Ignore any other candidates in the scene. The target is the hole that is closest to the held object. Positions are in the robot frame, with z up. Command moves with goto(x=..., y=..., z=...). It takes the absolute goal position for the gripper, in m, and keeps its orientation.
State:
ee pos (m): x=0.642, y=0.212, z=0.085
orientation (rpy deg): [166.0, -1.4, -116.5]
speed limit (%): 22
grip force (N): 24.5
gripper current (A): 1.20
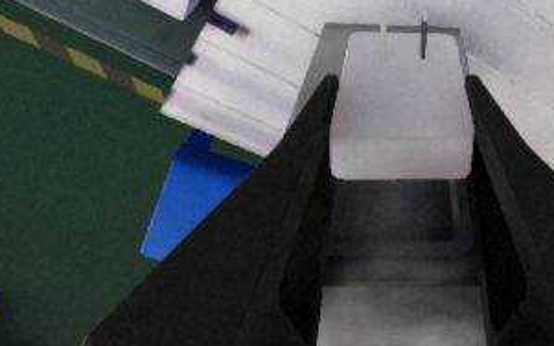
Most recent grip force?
24.5 N
